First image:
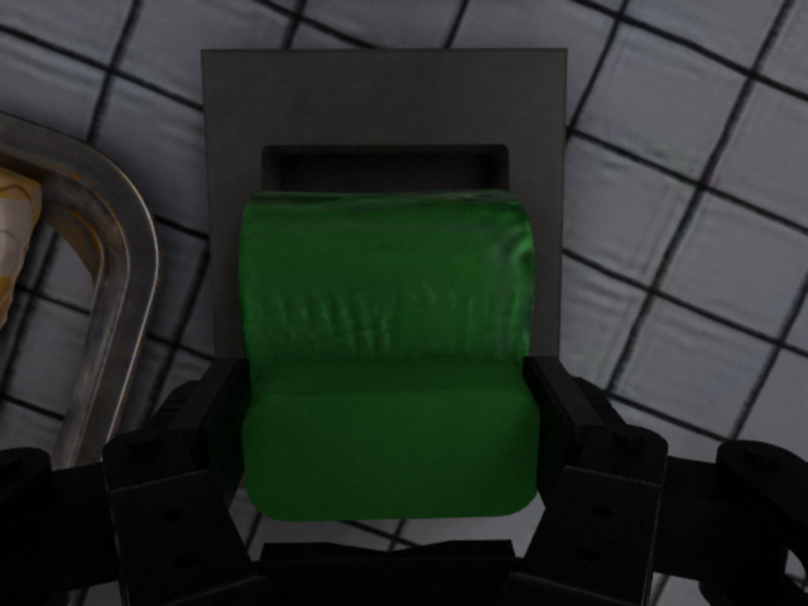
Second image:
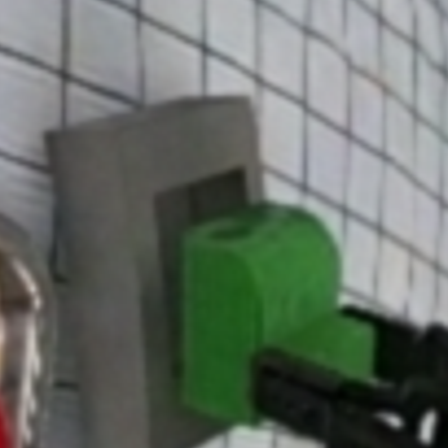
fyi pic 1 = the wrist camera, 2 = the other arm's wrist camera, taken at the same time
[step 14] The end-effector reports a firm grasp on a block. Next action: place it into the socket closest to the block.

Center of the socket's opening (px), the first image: x=386, y=267
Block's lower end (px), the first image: x=383, y=308
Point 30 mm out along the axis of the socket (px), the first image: x=384, y=279
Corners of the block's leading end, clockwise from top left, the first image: x=256, y=190, x=505, y=188, x=497, y=414, x=270, y=418
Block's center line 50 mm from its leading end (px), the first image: x=384, y=376
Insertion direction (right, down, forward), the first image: [-0.02, -0.14, 0.99]
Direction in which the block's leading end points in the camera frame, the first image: [-0.03, -0.27, 0.96]
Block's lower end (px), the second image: x=225, y=299
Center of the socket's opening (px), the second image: x=211, y=269
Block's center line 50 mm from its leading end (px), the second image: x=331, y=334
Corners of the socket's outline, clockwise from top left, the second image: x=151, y=194, x=244, y=164, x=261, y=336, x=170, y=380
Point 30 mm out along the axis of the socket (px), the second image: x=272, y=277
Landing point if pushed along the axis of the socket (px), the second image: x=213, y=297
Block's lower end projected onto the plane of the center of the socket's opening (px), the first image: x=383, y=304

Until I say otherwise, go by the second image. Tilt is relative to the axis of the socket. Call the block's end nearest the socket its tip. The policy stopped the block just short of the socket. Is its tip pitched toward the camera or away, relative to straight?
Its tip is pitched toward the camera.

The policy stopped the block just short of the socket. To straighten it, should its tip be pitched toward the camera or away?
Its tip should be pitched away from the camera.

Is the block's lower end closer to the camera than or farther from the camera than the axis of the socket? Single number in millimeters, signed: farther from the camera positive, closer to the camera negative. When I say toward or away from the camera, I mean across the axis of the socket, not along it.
2.1

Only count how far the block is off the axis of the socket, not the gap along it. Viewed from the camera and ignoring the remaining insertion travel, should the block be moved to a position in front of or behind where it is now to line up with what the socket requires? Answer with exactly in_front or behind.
in_front

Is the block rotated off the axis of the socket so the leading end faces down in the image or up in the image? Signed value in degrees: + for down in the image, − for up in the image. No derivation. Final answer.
-7

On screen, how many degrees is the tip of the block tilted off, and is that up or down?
7°, up

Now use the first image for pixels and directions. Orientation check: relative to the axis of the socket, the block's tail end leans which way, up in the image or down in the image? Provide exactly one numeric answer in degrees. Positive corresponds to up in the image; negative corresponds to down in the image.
-7
